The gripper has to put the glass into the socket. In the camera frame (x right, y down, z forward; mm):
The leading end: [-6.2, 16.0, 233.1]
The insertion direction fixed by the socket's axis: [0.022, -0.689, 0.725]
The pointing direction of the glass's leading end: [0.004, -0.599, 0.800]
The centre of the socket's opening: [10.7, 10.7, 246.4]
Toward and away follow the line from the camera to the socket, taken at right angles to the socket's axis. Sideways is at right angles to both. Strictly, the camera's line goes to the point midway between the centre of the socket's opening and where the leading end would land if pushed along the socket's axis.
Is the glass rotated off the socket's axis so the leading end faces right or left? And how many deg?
Left, 1°
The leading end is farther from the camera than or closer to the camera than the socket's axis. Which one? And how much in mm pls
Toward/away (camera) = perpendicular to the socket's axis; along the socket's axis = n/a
Closer, 5.2 mm
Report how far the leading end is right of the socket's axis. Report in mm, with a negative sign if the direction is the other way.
-16.6
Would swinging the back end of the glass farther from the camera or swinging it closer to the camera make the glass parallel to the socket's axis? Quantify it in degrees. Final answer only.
Farther, 7°
